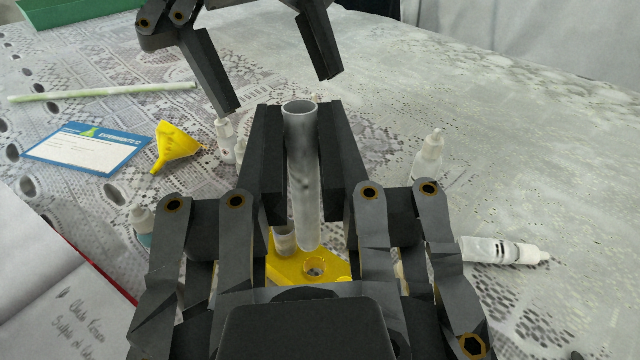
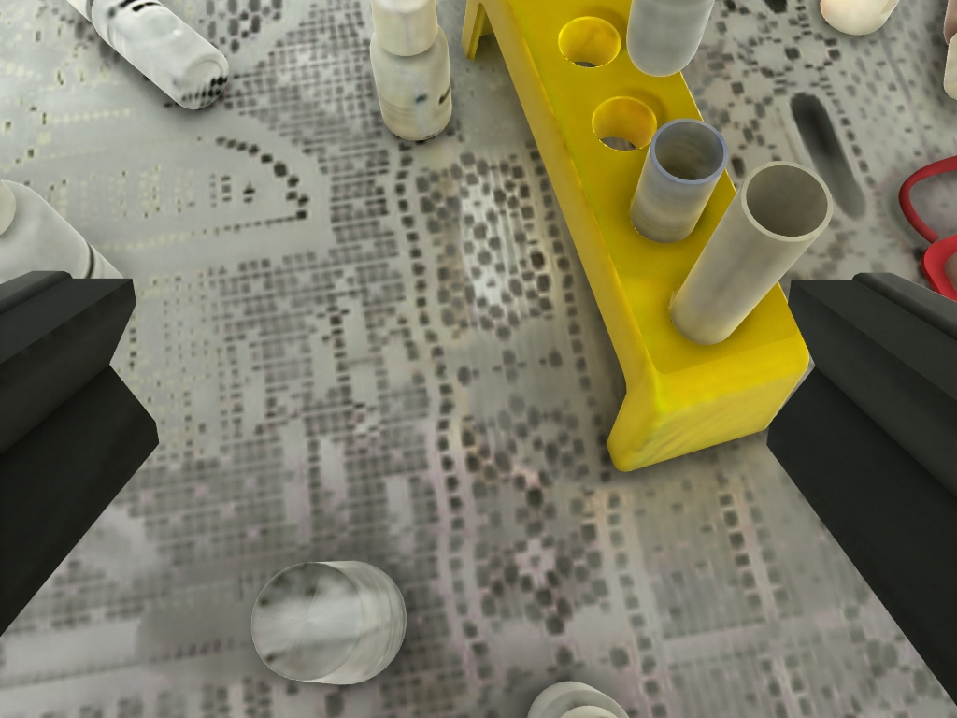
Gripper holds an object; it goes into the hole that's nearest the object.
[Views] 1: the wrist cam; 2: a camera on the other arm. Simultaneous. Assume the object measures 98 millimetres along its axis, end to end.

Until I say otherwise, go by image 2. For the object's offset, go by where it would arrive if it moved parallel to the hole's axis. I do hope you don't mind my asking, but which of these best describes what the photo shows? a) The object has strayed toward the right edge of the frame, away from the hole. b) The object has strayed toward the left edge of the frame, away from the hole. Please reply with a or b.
a
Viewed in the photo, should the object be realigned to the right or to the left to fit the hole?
Left
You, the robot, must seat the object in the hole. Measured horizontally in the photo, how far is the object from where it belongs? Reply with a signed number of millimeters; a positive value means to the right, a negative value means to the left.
+3.2 mm
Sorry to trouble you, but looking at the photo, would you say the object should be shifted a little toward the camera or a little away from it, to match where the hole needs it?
away
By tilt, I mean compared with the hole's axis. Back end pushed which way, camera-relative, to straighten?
Away from the camera.
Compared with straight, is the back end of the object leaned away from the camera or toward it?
Toward the camera
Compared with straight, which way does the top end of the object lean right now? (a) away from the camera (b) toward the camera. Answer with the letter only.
b
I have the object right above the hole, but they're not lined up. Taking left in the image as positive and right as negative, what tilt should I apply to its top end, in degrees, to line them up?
-2°
